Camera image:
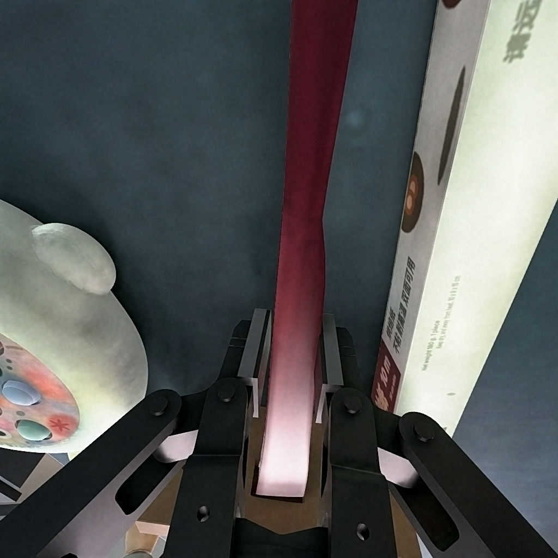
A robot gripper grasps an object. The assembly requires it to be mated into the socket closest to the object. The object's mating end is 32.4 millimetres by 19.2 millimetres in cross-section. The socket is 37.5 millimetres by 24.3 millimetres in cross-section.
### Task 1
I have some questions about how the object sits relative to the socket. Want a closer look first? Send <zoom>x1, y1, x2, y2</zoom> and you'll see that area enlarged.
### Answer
<zoom>180, 350, 380, 550</zoom>
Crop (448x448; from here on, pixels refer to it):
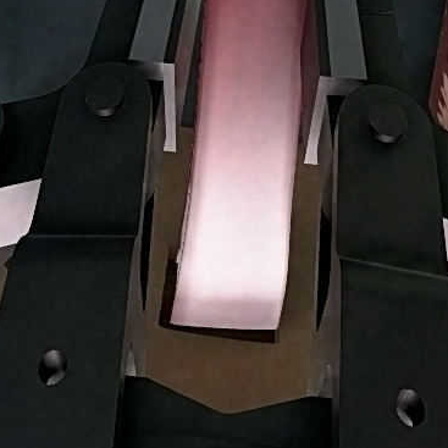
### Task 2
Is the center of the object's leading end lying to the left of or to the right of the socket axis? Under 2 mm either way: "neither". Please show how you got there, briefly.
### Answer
Leading end at (224, 292), socket at (221, 292)
Gap along the axis ≈ 4.4 mm
Pushed straight in, it lands at (223, 299)
Its miss has a component of 3.2 px to the right
Scale that way ≈ 3.19 px/mm
Offset = 3.2 / 3.19 = 1.0 mm
=> neither
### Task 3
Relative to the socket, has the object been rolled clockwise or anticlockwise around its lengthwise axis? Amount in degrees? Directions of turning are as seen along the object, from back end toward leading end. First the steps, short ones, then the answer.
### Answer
Across its leading end, its midline runs from (172, 290) to (276, 295)
Matched to the socket, that would run from (173, 286) to (276, 298)
So it's rolled about 3° anticlockwise
=> 3° anticlockwise
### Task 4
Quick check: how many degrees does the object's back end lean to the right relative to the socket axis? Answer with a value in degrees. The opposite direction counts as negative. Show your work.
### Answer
Leading end at (224, 292)
50 mm back along its center line: (231, 209)
If it were straight, that would be at (242, 208)
The difference has a component of 10.1 px to the left
At about 3.74 px/mm, that's 10.1 / 3.74 = 2.7 mm
Its back end leans asin(2.7 / 50) = 3° that way, so its leading end points to the right
=> -3
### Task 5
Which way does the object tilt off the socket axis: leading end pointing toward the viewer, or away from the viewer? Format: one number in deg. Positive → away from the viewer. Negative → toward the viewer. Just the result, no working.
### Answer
+1
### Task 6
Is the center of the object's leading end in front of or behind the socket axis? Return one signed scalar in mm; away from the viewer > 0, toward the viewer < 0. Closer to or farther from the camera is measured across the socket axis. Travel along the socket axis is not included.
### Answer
-1.7
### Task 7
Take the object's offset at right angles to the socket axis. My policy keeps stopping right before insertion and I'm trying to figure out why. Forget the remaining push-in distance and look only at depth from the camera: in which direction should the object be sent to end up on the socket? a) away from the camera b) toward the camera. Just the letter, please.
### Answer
a
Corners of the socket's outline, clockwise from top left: (168, 243), (279, 258), (279, 345), (156, 328)
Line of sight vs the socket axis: 23°
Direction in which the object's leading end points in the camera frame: [-0.04, 0.84, 0.55]
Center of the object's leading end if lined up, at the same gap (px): (222, 285)
